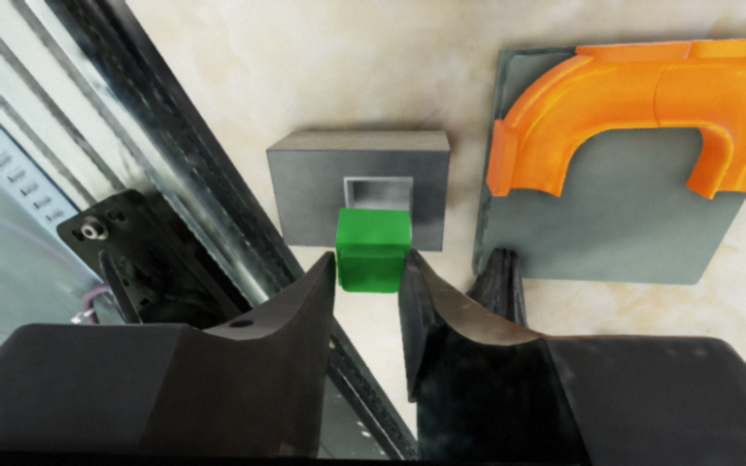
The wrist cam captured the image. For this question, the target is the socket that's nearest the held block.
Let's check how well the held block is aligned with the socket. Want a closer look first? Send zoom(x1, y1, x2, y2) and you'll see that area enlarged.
zoom(300, 170, 440, 310)
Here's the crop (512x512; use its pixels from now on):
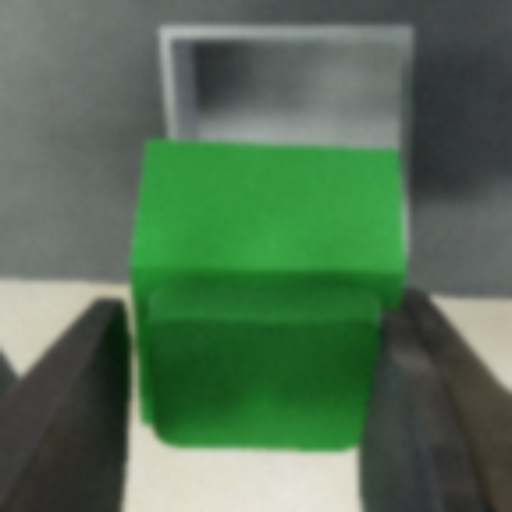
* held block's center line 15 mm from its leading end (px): [266, 324]
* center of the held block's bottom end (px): [266, 229]
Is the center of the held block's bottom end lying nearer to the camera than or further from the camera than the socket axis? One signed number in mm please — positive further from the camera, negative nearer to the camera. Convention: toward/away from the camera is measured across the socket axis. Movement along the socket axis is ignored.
+3
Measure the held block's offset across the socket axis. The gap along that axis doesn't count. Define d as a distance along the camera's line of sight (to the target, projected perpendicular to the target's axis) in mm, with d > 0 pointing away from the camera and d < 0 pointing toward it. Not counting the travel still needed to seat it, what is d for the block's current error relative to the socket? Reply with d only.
3
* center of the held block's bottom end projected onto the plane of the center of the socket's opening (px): [282, 168]
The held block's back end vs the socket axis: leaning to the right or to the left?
right
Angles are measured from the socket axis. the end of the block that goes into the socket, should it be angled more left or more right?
right
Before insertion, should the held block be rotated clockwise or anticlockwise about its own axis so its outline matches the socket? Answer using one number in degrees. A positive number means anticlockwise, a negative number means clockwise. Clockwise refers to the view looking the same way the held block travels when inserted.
+6
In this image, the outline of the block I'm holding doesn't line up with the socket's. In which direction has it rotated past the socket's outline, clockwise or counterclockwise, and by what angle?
Clockwise, 6°.
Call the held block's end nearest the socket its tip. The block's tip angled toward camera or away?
toward
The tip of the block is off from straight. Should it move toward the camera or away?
away
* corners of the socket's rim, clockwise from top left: [169, 34], [402, 37], [396, 255], [186, 248]
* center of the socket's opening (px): [287, 149]
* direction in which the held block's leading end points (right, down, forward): [0.01, -0.75, 0.66]
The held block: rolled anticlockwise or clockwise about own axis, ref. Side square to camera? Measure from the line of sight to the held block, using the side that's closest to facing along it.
clockwise
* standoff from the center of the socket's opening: 17 mm
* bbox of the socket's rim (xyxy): [169, 34, 402, 255]
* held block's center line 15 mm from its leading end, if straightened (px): [250, 293]
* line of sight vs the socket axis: 27°
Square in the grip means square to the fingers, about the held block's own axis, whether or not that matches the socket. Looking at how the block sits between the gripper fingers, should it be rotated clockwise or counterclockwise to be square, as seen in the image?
Counterclockwise
